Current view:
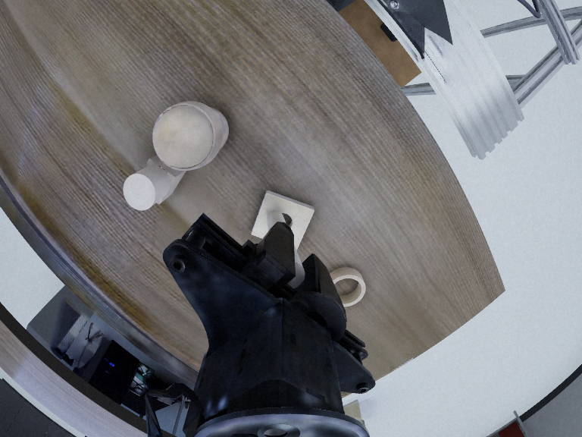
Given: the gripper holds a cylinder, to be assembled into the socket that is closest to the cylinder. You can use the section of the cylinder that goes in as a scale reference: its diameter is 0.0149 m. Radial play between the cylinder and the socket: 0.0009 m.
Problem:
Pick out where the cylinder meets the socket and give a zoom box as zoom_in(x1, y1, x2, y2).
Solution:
zoom_in(240, 170, 340, 270)
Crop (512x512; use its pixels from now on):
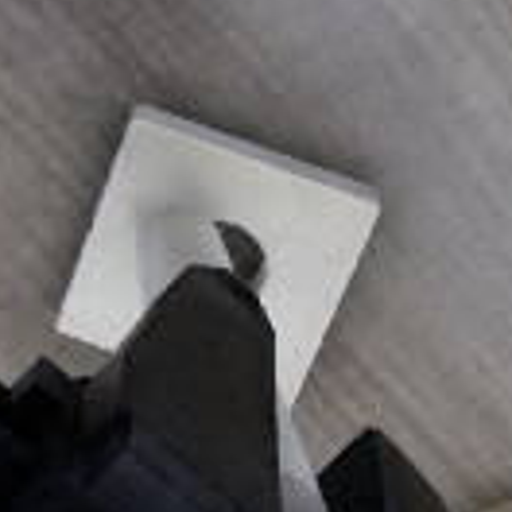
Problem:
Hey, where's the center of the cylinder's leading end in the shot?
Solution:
(178, 248)
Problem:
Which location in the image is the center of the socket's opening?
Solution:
(216, 268)
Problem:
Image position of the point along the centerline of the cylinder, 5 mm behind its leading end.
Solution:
(180, 255)
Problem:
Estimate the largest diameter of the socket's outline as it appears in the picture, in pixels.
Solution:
99 px
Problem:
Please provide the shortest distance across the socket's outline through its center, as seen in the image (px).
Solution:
90 px
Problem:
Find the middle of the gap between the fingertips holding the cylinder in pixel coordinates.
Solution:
(242, 438)
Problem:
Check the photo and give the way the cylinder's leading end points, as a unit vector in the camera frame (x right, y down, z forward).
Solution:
[-0.13, -0.23, 0.96]
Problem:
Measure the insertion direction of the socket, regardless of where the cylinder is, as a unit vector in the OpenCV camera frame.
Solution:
[-0.01, -0.37, 0.93]
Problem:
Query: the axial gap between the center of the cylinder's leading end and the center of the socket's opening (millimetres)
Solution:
3 mm
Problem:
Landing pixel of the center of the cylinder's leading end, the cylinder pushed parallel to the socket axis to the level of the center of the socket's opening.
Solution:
(179, 240)
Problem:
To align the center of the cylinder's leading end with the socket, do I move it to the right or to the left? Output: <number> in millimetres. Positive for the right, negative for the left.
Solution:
7
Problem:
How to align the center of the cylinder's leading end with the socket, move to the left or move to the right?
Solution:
Right
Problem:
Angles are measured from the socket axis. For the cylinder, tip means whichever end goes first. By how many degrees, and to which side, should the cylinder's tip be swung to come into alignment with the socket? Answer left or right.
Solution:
6 degrees, right
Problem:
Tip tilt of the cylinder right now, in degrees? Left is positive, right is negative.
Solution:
+6°
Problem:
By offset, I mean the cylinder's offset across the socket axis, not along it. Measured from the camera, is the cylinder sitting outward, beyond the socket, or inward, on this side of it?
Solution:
Inward
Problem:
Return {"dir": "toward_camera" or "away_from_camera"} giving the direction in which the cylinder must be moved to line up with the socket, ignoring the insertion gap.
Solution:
{"dir": "away_from_camera"}
